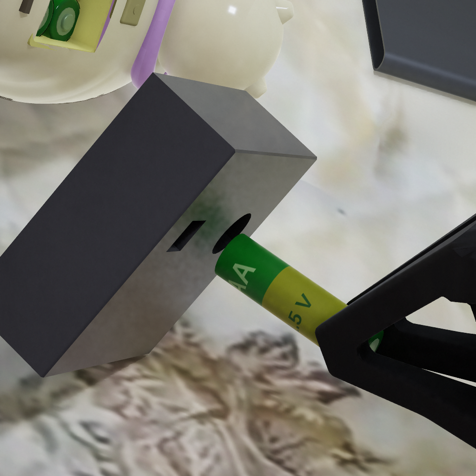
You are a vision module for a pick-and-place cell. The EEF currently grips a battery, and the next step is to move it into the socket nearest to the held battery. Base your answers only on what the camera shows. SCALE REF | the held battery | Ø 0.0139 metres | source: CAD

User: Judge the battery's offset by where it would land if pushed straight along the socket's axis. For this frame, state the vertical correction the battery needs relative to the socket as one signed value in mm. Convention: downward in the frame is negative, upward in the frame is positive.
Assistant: +5 mm
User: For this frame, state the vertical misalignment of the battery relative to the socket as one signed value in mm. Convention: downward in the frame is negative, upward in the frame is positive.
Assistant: -5 mm
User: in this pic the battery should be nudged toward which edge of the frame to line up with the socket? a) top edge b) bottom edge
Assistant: a
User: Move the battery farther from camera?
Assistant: Yes
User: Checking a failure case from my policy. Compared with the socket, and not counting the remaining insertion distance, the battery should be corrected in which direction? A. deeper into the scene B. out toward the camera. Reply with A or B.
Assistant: A
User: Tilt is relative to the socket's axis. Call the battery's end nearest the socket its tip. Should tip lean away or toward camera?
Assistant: toward
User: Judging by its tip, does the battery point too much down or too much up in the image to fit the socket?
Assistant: down
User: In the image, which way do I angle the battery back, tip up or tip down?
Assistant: Tip up
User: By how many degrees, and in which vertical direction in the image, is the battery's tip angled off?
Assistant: 8° down
